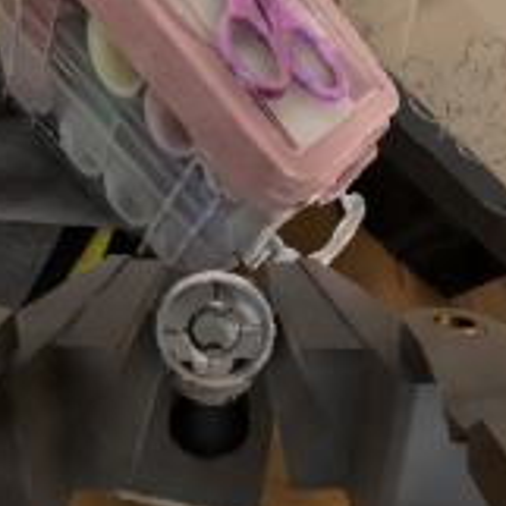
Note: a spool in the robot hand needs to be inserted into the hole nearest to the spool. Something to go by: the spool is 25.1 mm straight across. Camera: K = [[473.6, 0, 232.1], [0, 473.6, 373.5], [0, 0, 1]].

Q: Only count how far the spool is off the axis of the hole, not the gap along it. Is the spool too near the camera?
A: No
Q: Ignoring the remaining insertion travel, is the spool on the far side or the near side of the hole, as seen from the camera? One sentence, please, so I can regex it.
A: It is on the far side.
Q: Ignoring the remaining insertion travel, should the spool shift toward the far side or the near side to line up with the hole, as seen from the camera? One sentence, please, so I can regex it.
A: It should shift toward the near side.
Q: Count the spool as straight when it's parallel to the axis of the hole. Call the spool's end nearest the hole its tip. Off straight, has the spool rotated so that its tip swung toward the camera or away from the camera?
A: Away from the camera
